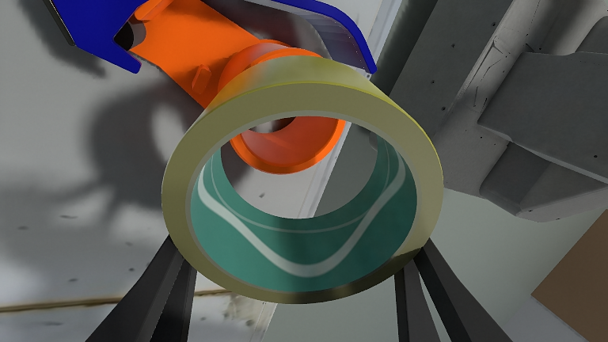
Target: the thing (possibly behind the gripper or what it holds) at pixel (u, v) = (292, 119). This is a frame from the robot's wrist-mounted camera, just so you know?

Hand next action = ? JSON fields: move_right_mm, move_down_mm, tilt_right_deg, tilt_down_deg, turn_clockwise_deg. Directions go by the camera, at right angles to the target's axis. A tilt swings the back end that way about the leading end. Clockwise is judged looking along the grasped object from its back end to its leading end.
{"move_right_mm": 7.1, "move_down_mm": -9.2, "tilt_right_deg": 18, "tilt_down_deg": -1, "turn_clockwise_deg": 0}
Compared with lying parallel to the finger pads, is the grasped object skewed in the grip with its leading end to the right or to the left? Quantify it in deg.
left, 0.2 degrees
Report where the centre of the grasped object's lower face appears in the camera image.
(300, 159)
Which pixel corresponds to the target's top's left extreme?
(226, 127)
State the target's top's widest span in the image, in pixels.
130 px
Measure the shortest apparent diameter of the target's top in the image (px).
117 px
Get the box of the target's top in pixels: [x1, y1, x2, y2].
[226, 49, 347, 175]
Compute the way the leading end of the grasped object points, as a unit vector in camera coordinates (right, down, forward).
[-0.05, -0.52, 0.85]
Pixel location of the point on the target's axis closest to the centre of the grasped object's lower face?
(314, 139)
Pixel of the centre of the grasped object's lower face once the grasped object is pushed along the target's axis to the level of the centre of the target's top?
(280, 135)
